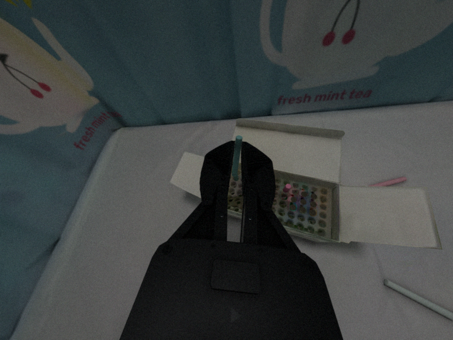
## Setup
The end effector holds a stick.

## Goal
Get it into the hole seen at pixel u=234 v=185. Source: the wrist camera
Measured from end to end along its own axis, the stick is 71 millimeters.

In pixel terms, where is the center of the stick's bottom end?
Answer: [234, 174]
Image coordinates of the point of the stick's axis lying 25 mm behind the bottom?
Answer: [235, 163]
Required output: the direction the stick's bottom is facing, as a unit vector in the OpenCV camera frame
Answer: [-0.04, 0.66, 0.75]
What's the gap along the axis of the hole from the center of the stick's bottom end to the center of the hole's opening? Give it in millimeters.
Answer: Can't tell exactly at this size: about 23 to 49 mm. A closer look would settle it.
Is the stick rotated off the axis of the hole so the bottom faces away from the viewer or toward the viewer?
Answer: toward
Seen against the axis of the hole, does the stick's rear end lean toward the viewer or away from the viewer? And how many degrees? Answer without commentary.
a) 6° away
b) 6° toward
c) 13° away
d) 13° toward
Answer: c
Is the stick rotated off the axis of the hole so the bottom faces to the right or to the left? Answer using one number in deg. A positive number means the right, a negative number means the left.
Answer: -14
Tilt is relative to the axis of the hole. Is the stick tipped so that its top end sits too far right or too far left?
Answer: right
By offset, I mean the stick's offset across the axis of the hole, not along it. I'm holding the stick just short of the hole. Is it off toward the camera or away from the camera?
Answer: It's off away from the camera.
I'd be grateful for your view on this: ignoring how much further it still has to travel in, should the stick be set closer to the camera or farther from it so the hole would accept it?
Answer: closer
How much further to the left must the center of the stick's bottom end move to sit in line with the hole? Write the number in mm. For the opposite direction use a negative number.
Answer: 5
